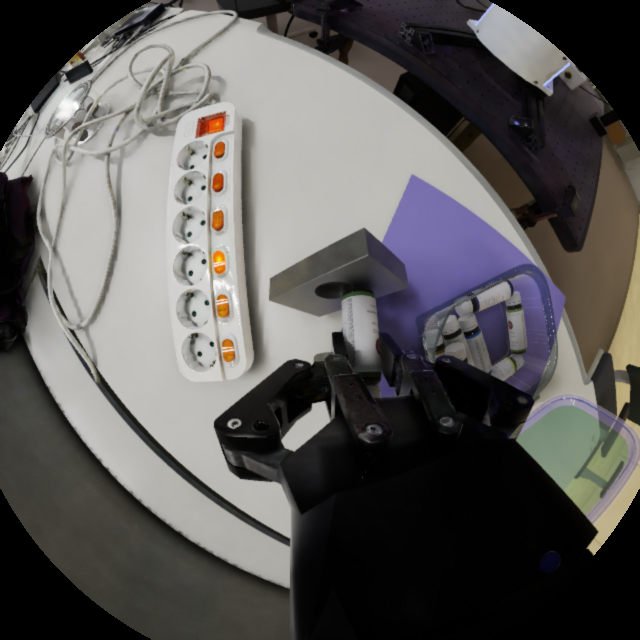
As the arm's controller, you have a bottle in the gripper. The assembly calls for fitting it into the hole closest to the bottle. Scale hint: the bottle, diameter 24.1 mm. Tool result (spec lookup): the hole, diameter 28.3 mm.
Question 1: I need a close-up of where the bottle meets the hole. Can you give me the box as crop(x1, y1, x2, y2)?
crop(250, 230, 420, 400)
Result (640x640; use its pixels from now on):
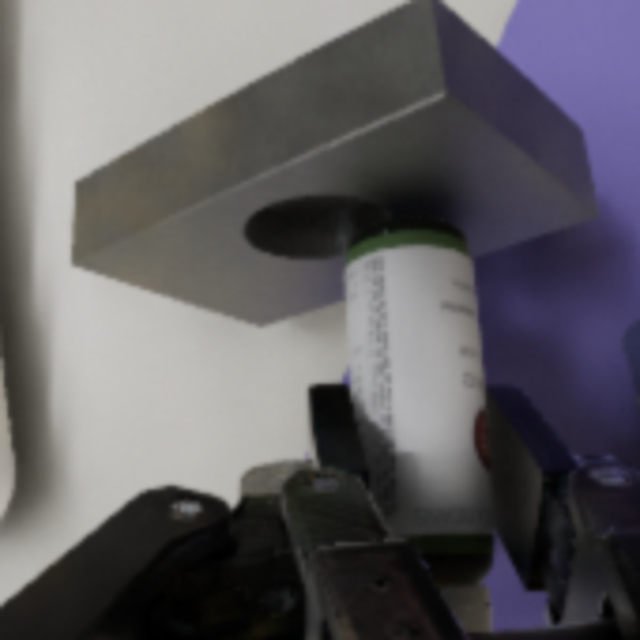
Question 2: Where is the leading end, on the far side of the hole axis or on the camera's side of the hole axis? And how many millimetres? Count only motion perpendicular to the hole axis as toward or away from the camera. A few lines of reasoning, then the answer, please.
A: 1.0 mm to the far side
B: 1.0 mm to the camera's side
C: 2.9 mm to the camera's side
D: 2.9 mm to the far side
Leading end at [406, 237], hole at [318, 229]
Gap along the axis ≈ 1.9 mm
Pushed straight in, it lands at [405, 228]
Its miss has a component of 6.4 px away from the camera
Scale that way ≈ 2.22 px/mm
Offset = 6.4 / 2.22 = 2.9 mm
=> D
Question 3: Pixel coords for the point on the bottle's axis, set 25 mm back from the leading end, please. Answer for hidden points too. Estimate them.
[415, 364]
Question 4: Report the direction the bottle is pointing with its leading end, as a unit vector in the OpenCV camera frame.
[-0.02, -0.95, 0.31]
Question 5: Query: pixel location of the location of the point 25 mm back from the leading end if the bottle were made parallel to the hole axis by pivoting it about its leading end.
[418, 364]
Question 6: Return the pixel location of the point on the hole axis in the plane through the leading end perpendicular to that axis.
[319, 238]
